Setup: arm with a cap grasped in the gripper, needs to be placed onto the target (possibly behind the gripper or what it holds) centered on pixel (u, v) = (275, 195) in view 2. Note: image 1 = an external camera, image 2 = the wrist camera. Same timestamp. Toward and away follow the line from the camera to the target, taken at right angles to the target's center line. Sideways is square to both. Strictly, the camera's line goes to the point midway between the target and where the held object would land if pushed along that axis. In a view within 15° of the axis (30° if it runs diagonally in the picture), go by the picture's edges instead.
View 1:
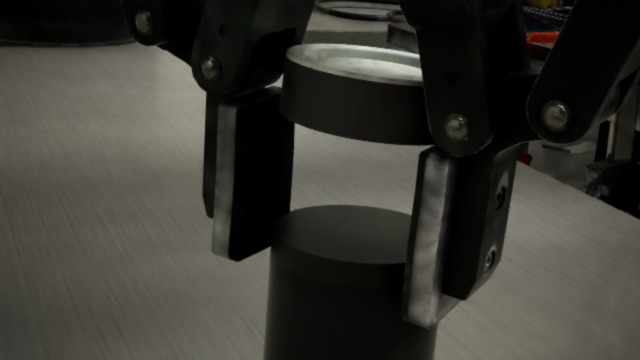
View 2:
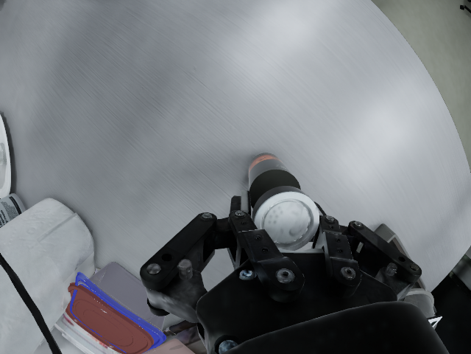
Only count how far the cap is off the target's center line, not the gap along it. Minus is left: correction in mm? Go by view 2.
-0.7 mm
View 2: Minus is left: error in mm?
0.7 mm
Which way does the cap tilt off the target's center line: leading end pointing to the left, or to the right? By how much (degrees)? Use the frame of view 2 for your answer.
left, 3°
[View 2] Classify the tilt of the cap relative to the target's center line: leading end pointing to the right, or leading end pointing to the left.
left
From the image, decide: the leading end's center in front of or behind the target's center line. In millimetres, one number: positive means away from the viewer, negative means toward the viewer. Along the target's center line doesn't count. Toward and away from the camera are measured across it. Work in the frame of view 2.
4.5
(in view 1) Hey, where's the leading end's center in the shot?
(371, 120)
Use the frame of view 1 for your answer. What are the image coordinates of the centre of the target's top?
(359, 231)
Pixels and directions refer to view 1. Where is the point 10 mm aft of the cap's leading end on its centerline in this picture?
(378, 74)
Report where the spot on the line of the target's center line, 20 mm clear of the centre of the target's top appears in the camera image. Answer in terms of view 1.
(366, 147)
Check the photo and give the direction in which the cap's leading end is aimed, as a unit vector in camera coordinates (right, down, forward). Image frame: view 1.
[-0.12, 0.95, 0.28]
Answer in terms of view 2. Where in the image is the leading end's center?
(283, 215)
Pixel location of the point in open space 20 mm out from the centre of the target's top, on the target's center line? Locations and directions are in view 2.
(278, 205)
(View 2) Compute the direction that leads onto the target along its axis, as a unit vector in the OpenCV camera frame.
[0.06, -0.26, 0.96]
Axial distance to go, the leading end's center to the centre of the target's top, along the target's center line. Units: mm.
27.2 mm
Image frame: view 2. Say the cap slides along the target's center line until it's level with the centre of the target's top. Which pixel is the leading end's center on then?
(277, 200)
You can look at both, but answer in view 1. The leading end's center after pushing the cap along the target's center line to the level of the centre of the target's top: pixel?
(361, 238)
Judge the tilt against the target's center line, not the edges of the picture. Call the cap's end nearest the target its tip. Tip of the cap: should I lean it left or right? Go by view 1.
Right.
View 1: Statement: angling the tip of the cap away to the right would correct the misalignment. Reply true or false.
true
